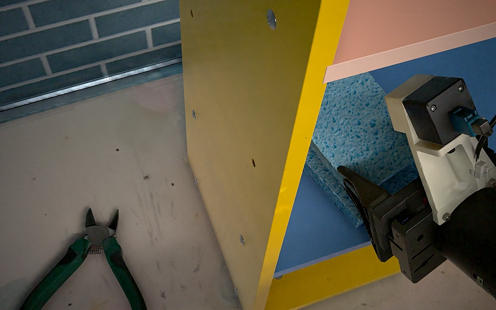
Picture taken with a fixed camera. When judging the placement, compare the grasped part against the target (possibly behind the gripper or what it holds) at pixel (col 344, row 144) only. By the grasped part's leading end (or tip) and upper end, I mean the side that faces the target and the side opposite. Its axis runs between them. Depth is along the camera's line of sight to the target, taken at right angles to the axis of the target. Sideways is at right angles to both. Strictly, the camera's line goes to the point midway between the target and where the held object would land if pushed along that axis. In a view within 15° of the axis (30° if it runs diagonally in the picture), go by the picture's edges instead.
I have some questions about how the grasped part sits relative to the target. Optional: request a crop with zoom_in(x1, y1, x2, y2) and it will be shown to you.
zoom_in(180, 0, 440, 260)
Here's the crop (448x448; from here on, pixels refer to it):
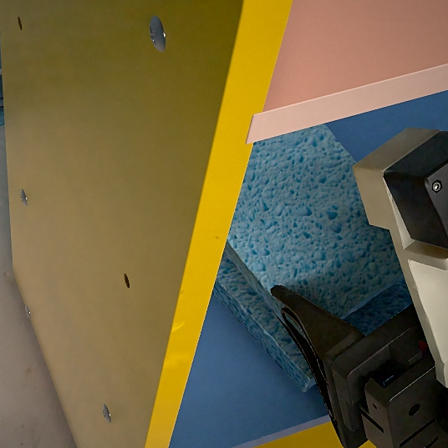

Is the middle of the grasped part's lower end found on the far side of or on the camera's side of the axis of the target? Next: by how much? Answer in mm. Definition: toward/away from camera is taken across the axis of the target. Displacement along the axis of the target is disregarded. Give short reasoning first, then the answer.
Leading end at (284, 209), target at (283, 249)
Gap along the axis ≈ 22.8 mm
Pushed straight on, it lands at (275, 233)
Its miss has a component of 12.4 px away from the camera
Scale that way ≈ 1.7 px/mm
Offset = 12.4 / 1.7 = 7.3 mm
Answer: 7.3 mm to the far side

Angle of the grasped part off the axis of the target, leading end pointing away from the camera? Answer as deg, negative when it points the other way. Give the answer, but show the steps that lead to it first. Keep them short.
If it were straight, the grasped part would be seen about 35° from end-on
It's seen about 24° from end-on
Its upper end leans 35 - 24 = 11° towards the camera, so its leading end points away from the camera
Answer: 11

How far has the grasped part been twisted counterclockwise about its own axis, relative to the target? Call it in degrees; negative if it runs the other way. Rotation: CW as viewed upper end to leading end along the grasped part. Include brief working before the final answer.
Across its leading end, its midline runs from (208, 118) to (365, 306)
Matched to the target, that would run from (205, 120) to (368, 303)
So it's rolled about 2° clockwise
Answer: -2

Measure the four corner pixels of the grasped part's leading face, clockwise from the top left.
(147, 158), (268, 78), (426, 261), (302, 351)

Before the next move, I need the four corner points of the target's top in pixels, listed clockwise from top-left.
(147, 205), (260, 133), (424, 294), (309, 382)

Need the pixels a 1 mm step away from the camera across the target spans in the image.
1.7

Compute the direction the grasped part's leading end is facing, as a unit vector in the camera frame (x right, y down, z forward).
[0.00, 0.33, 0.94]

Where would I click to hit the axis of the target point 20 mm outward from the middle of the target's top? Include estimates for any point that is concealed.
(291, 228)

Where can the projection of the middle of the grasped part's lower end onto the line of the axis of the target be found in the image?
(292, 225)

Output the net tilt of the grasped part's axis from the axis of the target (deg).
11
